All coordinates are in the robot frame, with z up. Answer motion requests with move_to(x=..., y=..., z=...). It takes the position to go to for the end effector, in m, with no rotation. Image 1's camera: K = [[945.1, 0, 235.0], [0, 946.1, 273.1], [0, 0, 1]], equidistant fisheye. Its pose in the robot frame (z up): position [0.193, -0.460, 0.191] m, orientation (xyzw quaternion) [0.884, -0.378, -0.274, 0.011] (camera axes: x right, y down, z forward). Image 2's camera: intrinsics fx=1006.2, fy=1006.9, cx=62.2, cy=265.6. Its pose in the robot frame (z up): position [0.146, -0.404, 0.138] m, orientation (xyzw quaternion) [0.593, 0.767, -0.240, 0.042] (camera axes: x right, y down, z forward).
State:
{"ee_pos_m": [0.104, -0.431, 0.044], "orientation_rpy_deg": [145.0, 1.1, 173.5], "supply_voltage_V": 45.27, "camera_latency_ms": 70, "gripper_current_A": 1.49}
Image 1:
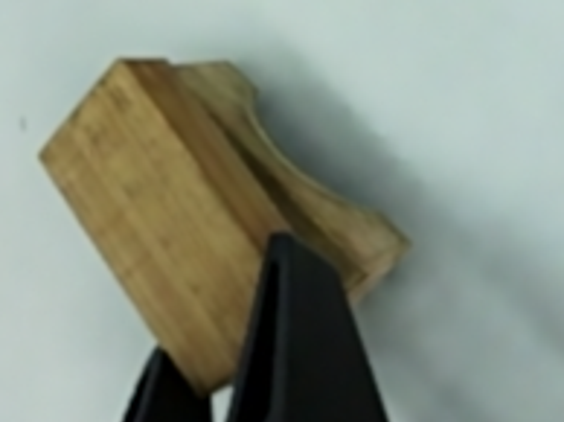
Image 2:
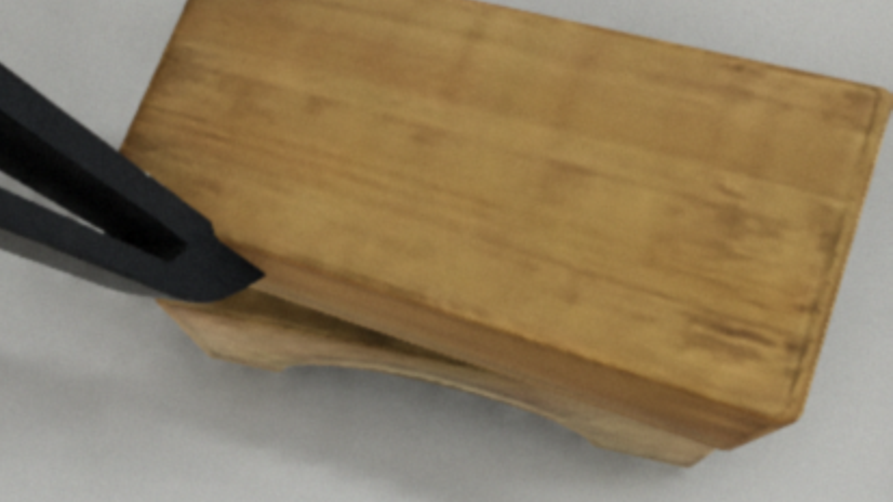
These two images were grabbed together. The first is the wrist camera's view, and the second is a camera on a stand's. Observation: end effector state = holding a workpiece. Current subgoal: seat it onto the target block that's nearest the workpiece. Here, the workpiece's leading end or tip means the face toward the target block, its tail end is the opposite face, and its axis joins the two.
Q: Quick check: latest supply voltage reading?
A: 45.27 V
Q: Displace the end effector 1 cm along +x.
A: move_to(x=0.114, y=-0.431, z=0.044)
